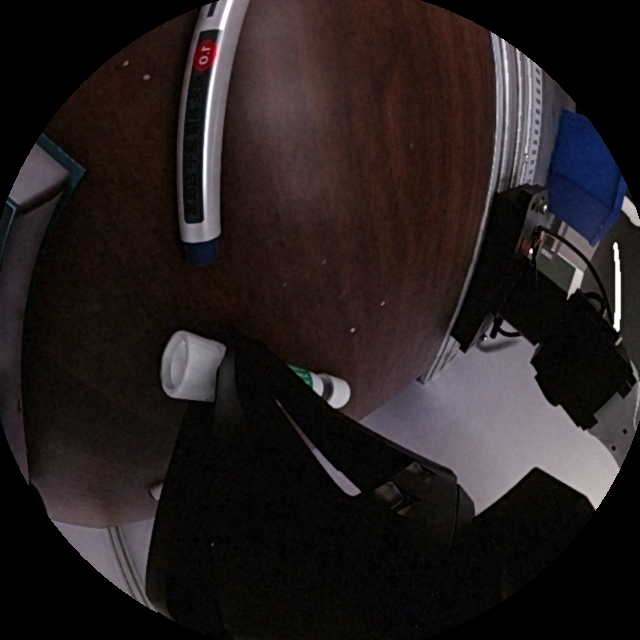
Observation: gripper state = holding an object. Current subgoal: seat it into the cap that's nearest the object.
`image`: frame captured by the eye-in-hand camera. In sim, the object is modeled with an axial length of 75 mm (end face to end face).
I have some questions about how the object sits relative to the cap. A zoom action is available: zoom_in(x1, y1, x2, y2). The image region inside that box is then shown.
zoom_in(270, 350, 370, 450)
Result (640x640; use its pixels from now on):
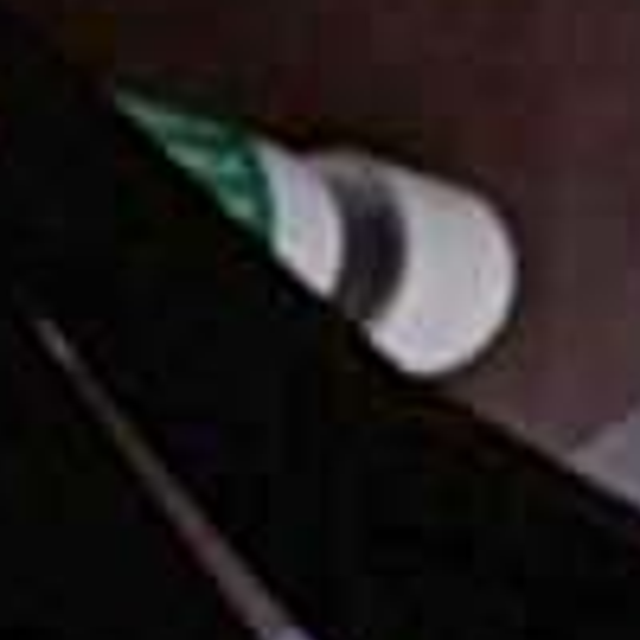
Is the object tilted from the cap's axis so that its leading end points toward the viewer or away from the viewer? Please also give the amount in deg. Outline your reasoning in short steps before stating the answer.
If it were straight, the object would be seen about 35° from end-on
It's seen about 31° from end-on
Its rear end leans 35 - 31 = 4° toward the viewer, so its leading end points away from the viewer
Answer: 4 degrees away
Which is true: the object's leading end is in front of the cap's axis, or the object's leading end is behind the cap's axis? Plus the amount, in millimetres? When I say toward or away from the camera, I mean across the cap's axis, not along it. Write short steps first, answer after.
Leading end at (264, 243), cap at (312, 253)
Gap along the axis ≈ 11.2 mm
Pushed straight in, it lands at (336, 258)
Its miss has a component of 24.0 px toward the viewer
Scale that way ≈ 9.68 px/mm
Offset = 24.0 / 9.68 = 2.5 mm
Answer: 2.5 mm in front
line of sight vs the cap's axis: 33 degrees
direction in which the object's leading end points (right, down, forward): [0.47, 0.31, 0.82]
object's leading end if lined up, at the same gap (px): (239, 238)
